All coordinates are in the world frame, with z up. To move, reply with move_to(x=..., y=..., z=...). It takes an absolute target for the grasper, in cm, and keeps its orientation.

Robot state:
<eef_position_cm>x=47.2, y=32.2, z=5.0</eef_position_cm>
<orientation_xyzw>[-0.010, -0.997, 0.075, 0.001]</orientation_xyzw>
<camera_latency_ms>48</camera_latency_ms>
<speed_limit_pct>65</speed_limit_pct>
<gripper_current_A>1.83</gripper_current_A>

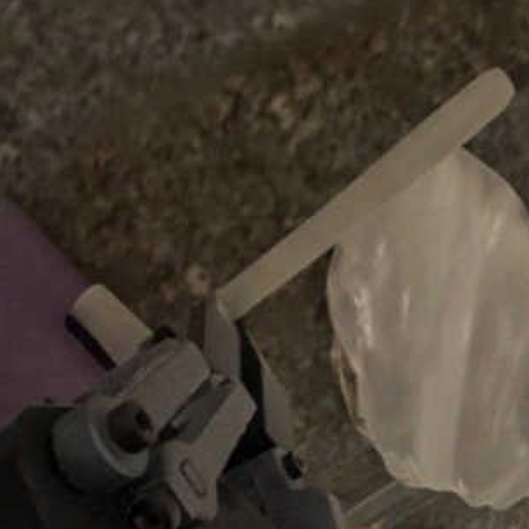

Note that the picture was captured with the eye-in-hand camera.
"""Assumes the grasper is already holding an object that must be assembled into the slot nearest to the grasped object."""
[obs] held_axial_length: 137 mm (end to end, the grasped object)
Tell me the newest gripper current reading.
1.83 A
